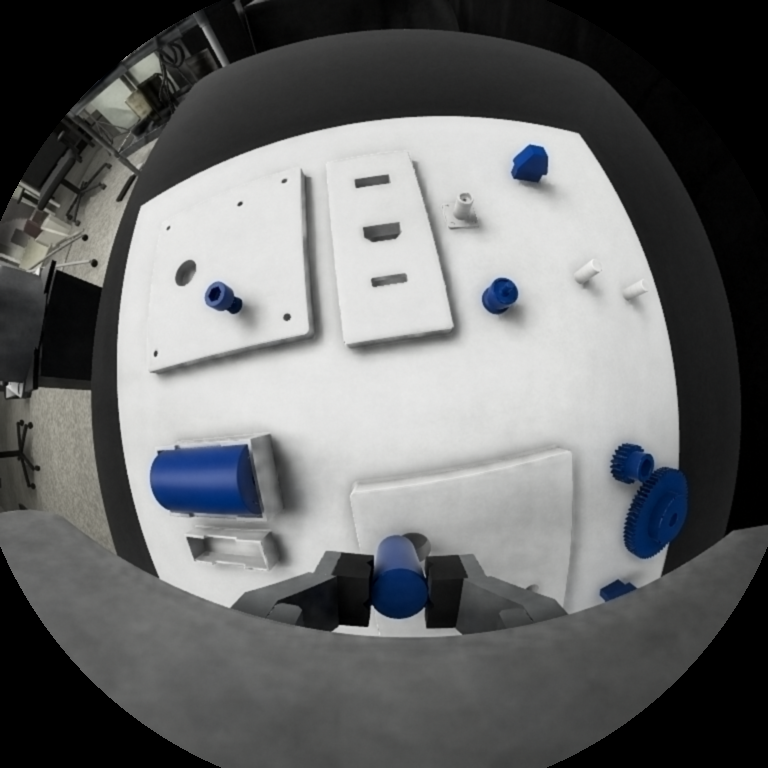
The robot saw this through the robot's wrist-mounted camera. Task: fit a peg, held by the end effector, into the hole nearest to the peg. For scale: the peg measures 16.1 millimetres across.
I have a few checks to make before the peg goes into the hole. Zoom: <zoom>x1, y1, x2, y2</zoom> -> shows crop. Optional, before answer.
<zoom>310, 510, 500, 700</zoom>
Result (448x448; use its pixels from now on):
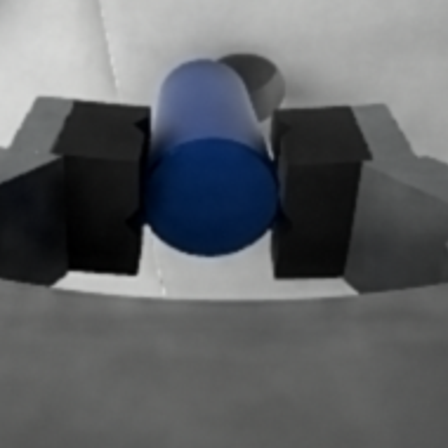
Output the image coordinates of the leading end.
(202, 100)
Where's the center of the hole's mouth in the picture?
(241, 91)
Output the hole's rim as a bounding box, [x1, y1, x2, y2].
[197, 54, 285, 126]
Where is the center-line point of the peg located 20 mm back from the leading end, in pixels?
(205, 131)
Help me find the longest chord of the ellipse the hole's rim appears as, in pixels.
89
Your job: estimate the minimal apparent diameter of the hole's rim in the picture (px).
72
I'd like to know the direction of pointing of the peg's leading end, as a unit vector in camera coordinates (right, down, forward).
[0.02, 0.32, 0.95]
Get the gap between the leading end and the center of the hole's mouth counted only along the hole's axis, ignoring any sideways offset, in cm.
0.6
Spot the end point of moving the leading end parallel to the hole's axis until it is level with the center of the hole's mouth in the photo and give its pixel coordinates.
(203, 85)
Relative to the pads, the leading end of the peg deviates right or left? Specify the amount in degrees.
1 degree left
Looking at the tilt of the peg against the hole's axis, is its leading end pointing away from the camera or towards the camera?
away
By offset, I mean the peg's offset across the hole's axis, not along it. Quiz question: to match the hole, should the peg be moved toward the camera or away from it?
Away from it
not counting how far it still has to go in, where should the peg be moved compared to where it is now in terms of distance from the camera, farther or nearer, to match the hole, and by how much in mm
farther, 2 mm
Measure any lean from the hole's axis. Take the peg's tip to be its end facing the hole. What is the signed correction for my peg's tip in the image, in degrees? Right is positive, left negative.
2°
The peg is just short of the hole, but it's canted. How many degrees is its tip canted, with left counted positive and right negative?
+2°
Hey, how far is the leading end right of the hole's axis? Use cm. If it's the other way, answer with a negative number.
-0.7
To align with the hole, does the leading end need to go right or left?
right
